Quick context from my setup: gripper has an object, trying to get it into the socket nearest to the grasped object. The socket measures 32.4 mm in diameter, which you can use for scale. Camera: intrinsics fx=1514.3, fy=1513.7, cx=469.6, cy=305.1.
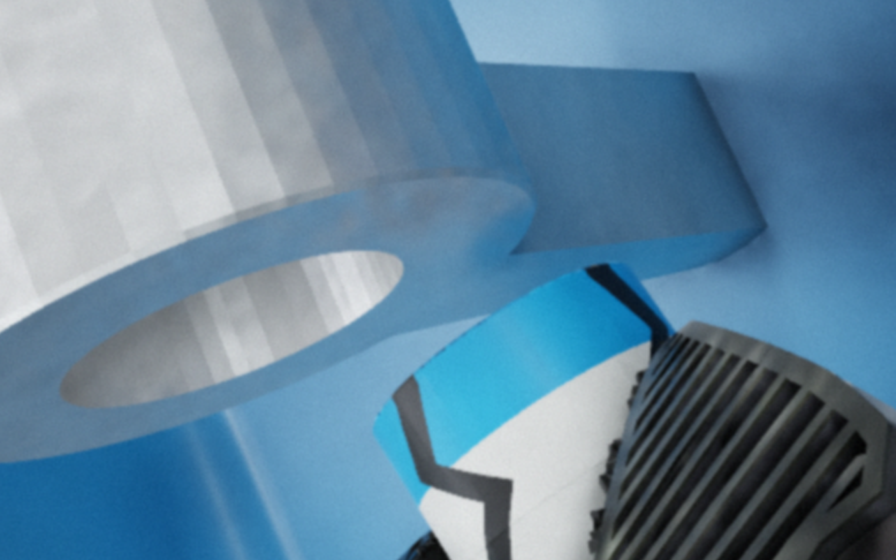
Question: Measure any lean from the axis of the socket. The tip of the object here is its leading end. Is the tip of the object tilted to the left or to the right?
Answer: The tip is tilted to the left.
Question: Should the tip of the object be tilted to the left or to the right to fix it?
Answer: The tip should be tilted to the right.
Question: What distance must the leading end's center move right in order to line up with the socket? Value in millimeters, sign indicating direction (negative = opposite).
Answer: -21.2
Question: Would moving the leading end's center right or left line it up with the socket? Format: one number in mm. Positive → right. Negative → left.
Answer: -21.2
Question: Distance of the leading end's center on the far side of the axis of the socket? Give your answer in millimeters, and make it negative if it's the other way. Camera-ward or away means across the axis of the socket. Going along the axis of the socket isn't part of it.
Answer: -2.0
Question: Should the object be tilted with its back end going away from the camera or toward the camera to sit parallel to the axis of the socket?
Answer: away
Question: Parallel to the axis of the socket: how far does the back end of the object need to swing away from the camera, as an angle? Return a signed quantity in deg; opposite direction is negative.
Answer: 4.0
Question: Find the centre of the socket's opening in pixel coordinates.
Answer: (236, 333)
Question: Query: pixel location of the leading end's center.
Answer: (502, 352)
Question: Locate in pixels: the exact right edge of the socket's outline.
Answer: (403, 265)
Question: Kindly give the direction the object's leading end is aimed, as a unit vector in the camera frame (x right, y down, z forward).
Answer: [-0.53, -0.80, 0.27]
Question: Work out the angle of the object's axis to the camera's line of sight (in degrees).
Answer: 76.8°
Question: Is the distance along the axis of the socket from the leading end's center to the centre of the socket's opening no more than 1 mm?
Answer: no
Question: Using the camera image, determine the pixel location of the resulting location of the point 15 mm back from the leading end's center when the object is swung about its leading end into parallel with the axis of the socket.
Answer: (570, 509)
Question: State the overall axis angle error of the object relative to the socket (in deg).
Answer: 10.4°
